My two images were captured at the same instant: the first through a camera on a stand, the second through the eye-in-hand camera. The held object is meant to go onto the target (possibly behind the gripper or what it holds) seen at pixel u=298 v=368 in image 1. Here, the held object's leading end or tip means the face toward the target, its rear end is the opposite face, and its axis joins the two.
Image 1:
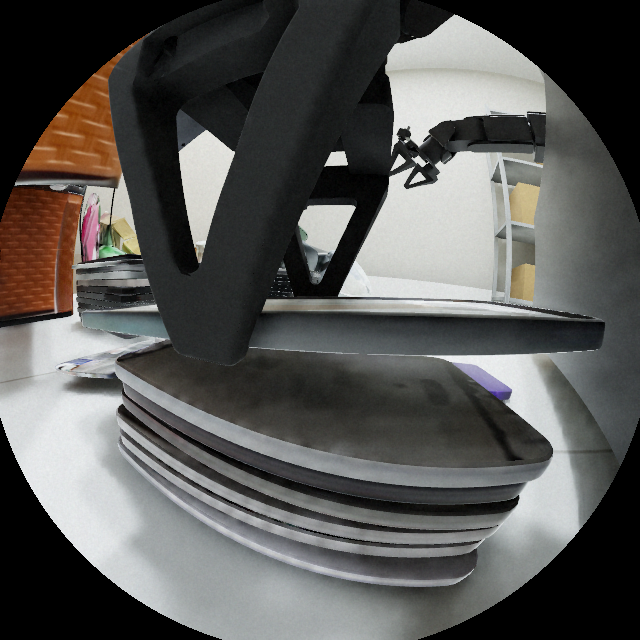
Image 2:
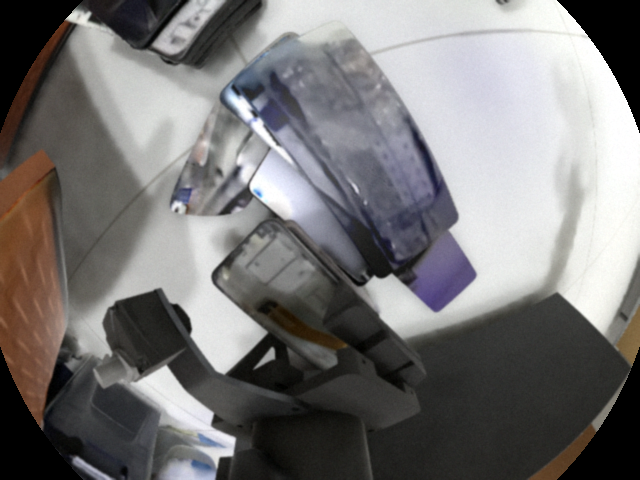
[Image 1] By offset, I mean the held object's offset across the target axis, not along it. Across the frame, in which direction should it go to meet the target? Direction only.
right
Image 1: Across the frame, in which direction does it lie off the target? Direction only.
left
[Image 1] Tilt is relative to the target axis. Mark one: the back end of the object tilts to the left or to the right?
left
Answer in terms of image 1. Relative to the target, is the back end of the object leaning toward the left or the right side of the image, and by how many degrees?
Toward the left side, 5.0 degrees
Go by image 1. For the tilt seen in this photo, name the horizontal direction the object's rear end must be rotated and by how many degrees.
Right, 5.0°
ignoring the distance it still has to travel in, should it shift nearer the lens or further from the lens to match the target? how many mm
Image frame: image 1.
nearer the lens, 3.4 mm
